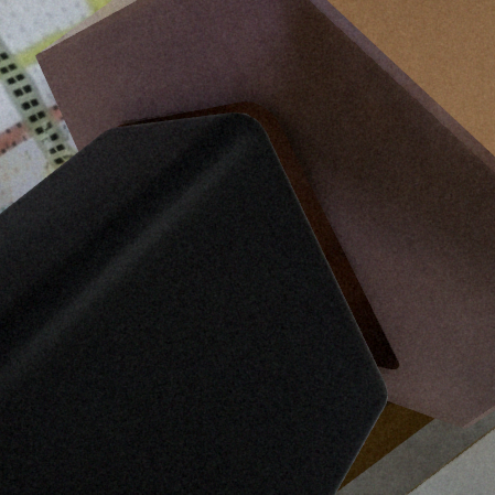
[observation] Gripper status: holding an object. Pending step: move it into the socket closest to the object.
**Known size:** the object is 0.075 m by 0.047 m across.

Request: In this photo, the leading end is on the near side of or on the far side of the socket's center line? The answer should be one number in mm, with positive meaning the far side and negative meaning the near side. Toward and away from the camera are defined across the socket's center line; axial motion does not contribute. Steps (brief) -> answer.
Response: Leading end at (257, 257), socket at (259, 252)
Gap along the axis ≈ 3.2 mm
Pushed straight in, it lands at (264, 247)
Its miss has a component of 7.2 px to the near side
Scale that way ≈ 2.05 px/mm
Offset = 7.2 / 2.05 = 3.5 mm
Final answer: -3.5
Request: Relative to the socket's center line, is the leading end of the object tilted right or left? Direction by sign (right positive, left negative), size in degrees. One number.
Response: 4
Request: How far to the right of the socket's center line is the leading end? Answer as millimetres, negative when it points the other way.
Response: 0.3
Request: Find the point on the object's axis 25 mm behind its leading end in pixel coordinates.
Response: (183, 344)
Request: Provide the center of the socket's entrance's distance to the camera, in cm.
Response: 10.7 cm
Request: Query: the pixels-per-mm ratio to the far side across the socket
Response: 2.0
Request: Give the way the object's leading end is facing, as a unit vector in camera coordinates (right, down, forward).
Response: [0.62, -0.66, 0.43]
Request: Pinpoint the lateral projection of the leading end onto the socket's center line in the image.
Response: (251, 262)
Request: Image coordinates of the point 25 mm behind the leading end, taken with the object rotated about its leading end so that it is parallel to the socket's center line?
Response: (190, 350)
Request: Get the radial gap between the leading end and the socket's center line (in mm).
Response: 3.5 mm
